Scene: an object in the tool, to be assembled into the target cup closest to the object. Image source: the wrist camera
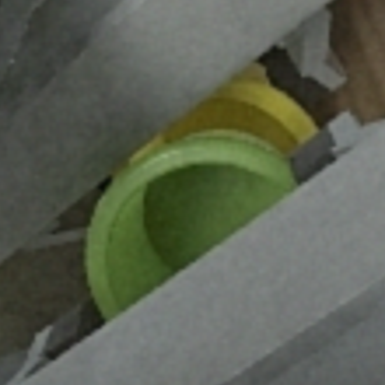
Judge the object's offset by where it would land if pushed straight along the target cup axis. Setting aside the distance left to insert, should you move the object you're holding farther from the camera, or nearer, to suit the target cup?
Nearer
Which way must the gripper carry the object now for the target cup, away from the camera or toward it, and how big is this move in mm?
Toward the camera, 2 mm.
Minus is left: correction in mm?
-2 mm
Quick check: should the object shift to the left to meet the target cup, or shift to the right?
It should shift to the left.
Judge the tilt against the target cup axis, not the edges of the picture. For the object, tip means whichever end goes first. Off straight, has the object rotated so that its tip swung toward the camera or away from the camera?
Away from the camera
